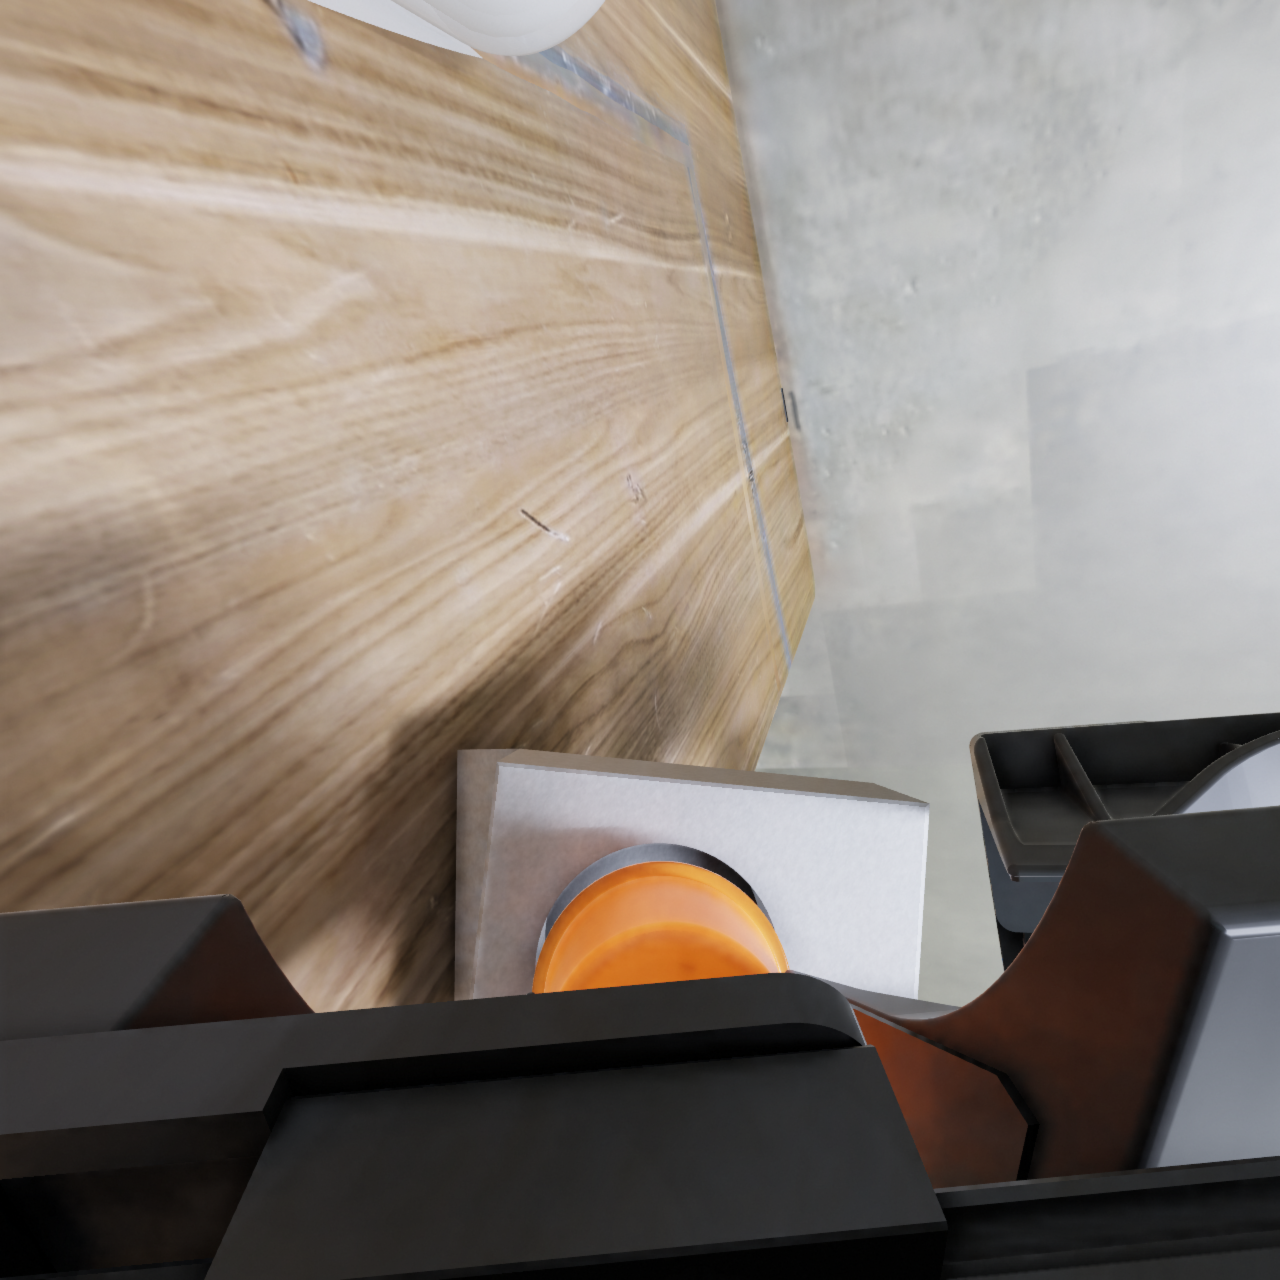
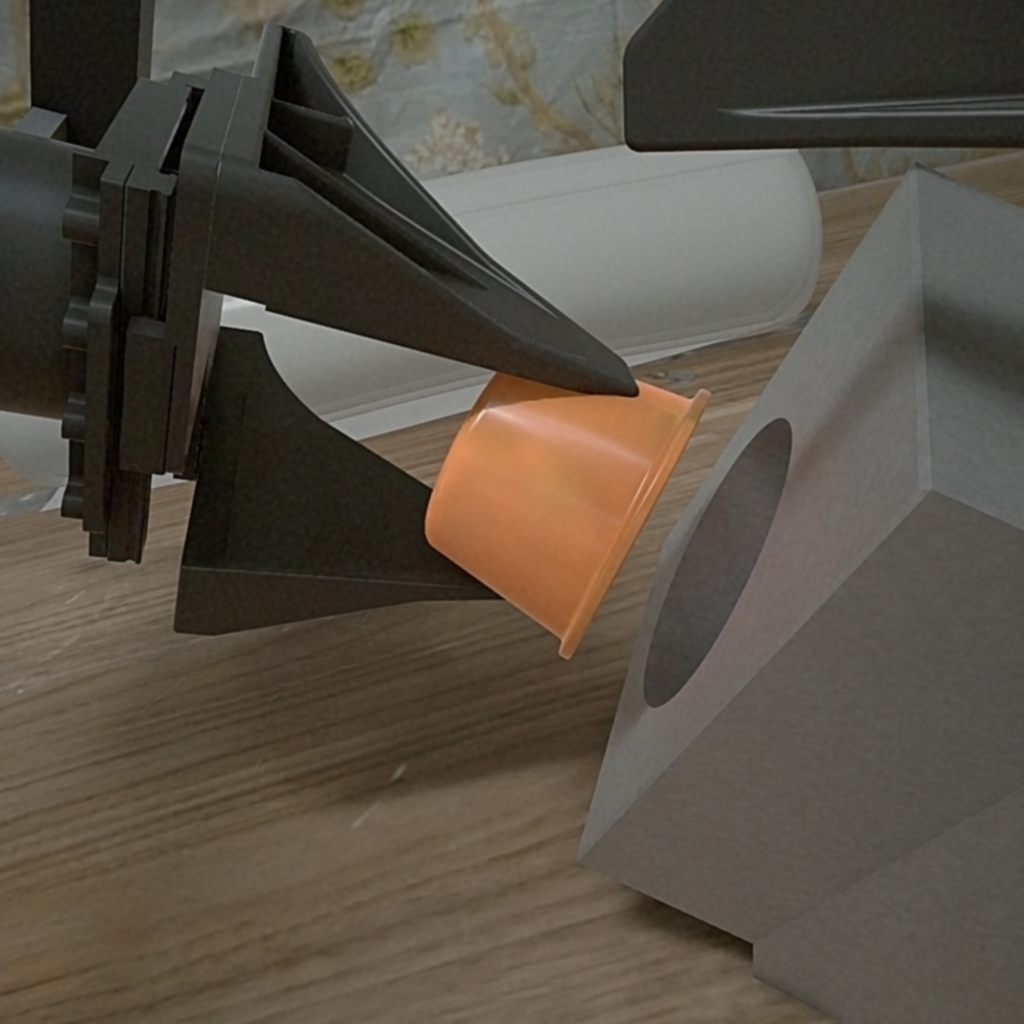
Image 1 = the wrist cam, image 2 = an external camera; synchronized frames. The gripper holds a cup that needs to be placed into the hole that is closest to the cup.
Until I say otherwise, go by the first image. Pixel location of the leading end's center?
[662, 996]

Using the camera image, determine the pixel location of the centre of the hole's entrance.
[658, 968]

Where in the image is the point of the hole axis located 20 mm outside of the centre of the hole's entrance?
[663, 1004]

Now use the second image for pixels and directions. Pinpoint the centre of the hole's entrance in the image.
[711, 561]

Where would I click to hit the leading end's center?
[639, 527]

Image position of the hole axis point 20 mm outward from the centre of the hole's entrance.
[623, 521]

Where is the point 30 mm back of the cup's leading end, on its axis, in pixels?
[514, 461]

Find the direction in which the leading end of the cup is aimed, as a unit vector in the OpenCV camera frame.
[0.87, 0.47, -0.12]

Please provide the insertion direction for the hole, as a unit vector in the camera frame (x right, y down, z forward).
[0.91, 0.41, -0.02]

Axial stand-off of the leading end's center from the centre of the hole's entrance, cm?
1.6 cm

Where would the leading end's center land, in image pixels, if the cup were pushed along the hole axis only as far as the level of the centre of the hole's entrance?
[711, 560]

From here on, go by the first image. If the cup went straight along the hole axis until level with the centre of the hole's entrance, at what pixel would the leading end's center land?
[658, 967]

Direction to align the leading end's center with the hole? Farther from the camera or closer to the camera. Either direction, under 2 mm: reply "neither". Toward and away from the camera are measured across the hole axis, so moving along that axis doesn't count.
neither

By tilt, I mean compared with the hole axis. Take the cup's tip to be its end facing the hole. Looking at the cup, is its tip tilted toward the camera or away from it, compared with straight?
away

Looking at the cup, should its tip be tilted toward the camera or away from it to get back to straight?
toward
